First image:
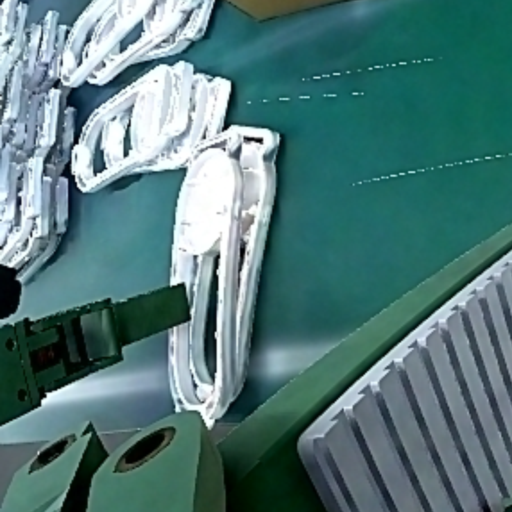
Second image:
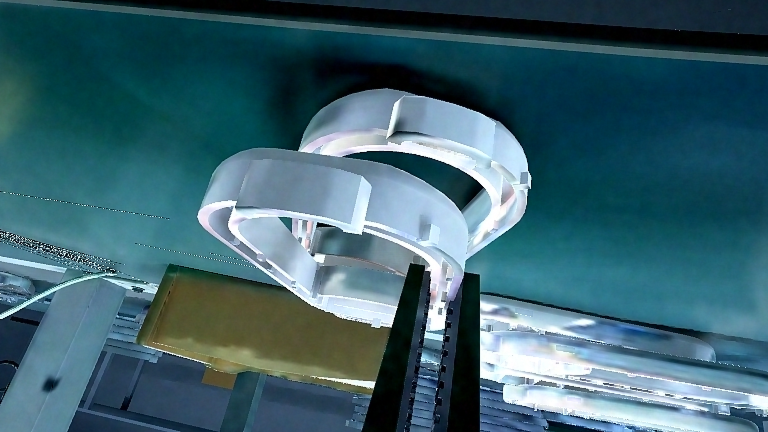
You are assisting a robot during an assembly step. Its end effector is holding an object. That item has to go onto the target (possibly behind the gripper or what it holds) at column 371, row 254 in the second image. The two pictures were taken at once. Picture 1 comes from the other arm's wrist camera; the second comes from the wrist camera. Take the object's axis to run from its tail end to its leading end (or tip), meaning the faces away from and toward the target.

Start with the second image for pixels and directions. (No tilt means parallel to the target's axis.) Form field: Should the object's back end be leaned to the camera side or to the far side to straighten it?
The back end should be leaned 4° to the camera side.

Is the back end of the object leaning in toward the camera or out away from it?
away

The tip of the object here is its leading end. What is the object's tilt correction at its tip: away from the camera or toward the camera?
The tip needs 4° away from the camera.

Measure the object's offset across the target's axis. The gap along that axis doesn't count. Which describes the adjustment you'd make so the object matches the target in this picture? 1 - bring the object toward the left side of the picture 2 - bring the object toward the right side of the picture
2

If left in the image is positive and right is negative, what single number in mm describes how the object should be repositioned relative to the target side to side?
-0.9 mm

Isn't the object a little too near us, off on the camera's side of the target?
Yes

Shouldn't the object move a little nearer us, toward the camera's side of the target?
No
